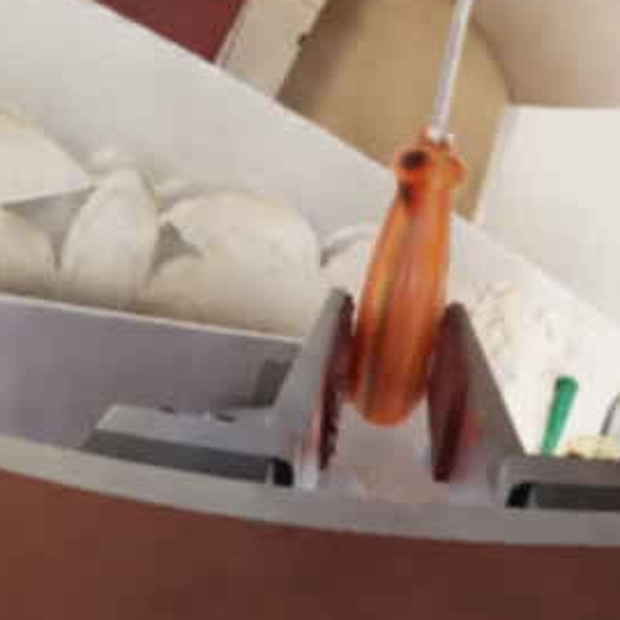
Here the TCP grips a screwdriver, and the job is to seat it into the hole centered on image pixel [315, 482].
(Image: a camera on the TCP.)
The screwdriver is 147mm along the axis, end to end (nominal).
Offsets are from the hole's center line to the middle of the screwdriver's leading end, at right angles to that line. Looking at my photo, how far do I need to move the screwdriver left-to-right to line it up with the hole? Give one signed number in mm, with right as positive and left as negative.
-13.2 mm

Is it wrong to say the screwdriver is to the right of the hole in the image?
No

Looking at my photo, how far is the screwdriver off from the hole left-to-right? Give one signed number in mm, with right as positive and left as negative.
+13.2 mm

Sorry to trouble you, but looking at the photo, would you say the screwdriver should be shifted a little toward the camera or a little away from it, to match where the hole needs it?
toward

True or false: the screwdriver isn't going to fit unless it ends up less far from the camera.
True
